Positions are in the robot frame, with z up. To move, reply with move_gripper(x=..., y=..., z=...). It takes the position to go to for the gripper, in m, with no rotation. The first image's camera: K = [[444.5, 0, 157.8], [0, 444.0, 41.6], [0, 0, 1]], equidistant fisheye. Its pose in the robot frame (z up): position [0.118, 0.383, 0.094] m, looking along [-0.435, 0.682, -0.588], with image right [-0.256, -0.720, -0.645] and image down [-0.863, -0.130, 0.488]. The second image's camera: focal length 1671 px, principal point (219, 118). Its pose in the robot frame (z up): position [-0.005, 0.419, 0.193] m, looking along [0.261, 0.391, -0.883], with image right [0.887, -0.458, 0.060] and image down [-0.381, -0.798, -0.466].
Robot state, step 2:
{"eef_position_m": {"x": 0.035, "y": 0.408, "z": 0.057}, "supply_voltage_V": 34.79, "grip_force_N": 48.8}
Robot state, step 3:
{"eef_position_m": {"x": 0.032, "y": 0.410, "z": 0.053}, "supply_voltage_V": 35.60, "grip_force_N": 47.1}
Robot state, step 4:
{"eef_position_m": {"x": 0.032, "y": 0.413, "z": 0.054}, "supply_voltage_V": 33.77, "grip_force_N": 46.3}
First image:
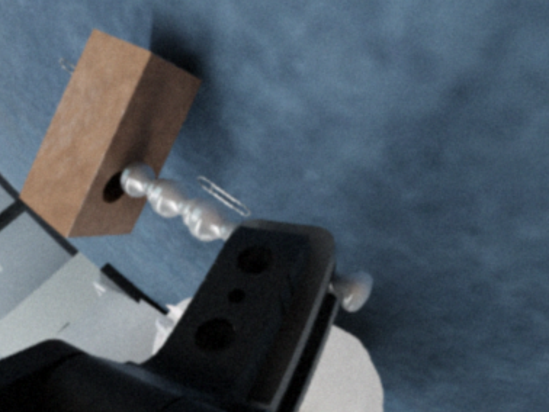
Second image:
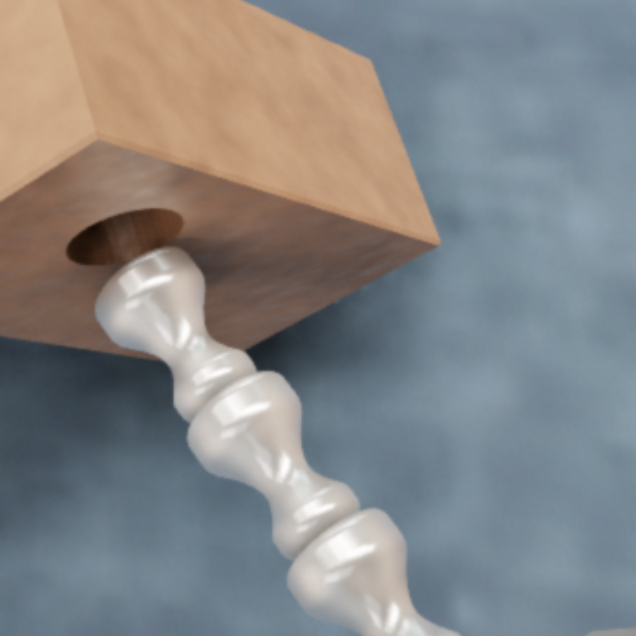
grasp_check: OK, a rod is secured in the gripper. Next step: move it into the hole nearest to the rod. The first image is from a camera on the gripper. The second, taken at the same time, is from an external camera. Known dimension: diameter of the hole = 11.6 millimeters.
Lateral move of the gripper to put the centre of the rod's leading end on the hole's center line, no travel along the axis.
move_gripper(x=0.031, y=0.413, z=0.060)
